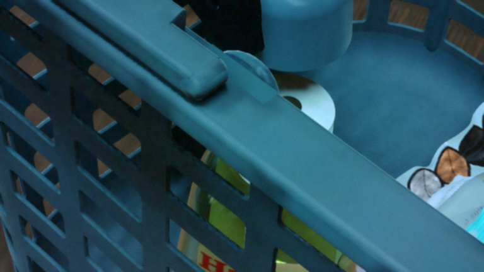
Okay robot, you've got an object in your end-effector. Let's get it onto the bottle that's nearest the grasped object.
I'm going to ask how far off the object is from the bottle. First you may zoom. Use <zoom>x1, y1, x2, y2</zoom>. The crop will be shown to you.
<zoom>220, 0, 440, 220</zoom>
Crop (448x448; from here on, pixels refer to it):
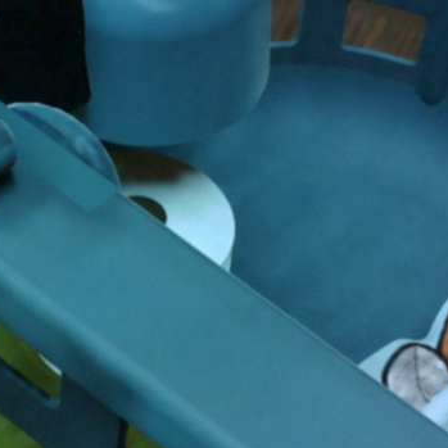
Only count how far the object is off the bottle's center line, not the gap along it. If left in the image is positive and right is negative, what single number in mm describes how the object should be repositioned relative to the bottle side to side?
-2.0 mm
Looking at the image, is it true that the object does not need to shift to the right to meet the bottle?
No
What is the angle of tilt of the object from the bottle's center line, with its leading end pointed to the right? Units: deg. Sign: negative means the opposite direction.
5
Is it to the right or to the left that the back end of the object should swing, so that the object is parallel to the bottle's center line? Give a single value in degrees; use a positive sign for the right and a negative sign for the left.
5
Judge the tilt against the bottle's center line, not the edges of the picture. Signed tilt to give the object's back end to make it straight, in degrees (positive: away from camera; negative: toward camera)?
-2°
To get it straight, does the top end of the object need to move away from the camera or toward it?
Toward
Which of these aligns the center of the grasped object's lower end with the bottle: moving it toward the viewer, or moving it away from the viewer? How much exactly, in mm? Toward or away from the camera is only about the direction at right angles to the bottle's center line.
Toward, 11.2 mm
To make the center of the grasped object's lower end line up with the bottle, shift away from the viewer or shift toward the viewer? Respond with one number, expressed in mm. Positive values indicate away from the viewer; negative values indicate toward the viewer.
-11.2
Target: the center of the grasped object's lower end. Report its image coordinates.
x=147, y=63
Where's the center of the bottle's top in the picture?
x=139, y=216
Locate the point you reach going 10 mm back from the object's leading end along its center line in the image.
x=148, y=10
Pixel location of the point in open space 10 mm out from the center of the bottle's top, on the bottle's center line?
x=146, y=167
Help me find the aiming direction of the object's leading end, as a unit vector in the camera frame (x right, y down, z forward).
[0.00, 0.69, 0.72]
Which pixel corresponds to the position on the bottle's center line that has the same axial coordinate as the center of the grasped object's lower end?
x=153, y=121
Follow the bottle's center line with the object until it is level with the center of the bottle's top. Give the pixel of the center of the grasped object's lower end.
x=133, y=158
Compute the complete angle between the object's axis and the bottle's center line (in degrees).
5 degrees
